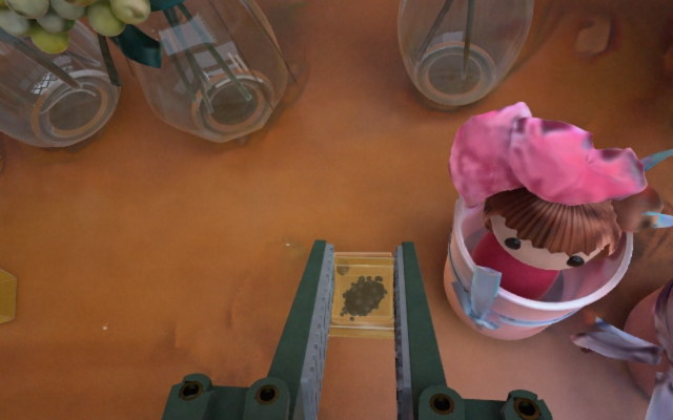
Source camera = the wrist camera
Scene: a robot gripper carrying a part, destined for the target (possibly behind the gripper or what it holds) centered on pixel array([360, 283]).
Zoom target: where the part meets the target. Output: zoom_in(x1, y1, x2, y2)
zoom_in(270, 180, 510, 420)
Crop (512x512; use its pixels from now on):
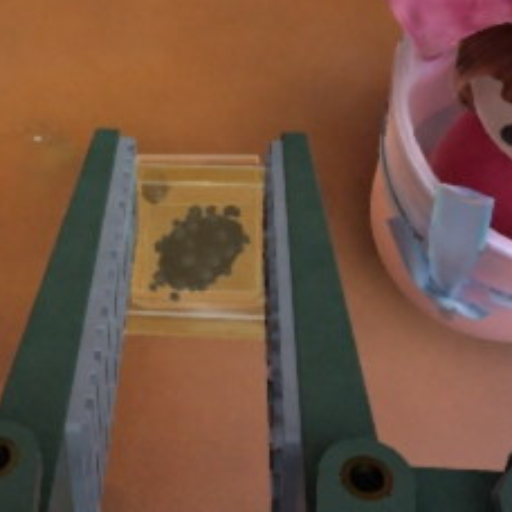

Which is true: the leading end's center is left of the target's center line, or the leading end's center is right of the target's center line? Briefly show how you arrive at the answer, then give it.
Leading end at [200, 257], target at [193, 221]
Gap along the axis ≈ 17.5 mm
Pushed straight on, it lands at [206, 275]
Its miss has a component of 12.2 px right
Scale that way ≈ 4.53 px/mm
Offset = 12.2 / 4.53 = 2.7 mm
So: right

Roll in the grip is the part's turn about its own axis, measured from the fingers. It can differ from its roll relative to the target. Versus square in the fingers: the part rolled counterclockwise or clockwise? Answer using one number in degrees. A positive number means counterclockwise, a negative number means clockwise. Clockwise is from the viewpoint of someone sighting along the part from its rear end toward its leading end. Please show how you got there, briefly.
Across its leading end, its midline runs from [128, 255] to [274, 260]
Square in the fingers, that would run from [128, 255] to [274, 260]
So it's rolled about 0°
So: 0

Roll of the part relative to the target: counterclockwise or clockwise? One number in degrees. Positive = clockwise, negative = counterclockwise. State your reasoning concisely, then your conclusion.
Across its leading end, its midline runs from [128, 255] to [274, 260]
Matched to the target, that would run from [128, 255] to [274, 260]
So it's rolled about 0°
So: 0

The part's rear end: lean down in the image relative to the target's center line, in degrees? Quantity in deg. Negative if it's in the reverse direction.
-1

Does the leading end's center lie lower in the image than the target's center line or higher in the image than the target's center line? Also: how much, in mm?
lower, 12.0 mm

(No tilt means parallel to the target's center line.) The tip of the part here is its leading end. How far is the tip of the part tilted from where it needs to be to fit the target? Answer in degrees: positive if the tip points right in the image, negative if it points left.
-3°

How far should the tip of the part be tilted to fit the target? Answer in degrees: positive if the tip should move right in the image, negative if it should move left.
+3°
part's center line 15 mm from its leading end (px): [198, 238]
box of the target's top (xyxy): [123, 153, 260, 295]
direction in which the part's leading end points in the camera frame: [0.08, 0.42, 0.90]
